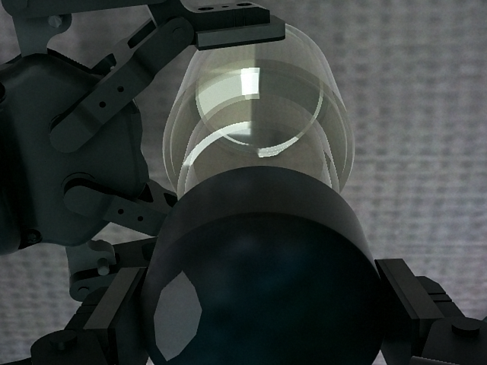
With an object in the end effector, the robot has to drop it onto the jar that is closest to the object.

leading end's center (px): (261, 262)
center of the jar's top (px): (258, 196)
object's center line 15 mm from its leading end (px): (261, 293)
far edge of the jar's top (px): (258, 263)
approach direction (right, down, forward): [0.02, -0.47, 0.88]
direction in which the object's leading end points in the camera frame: [0.02, -0.41, 0.91]
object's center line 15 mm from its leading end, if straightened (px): (261, 296)
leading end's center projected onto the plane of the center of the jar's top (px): (260, 197)

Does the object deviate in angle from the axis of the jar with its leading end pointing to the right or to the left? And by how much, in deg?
0.5 degrees left

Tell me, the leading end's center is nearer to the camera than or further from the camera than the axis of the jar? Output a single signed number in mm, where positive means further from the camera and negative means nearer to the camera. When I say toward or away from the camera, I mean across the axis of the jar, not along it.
0.4

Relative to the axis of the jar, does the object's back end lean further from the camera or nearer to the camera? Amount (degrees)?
3.7 degrees nearer
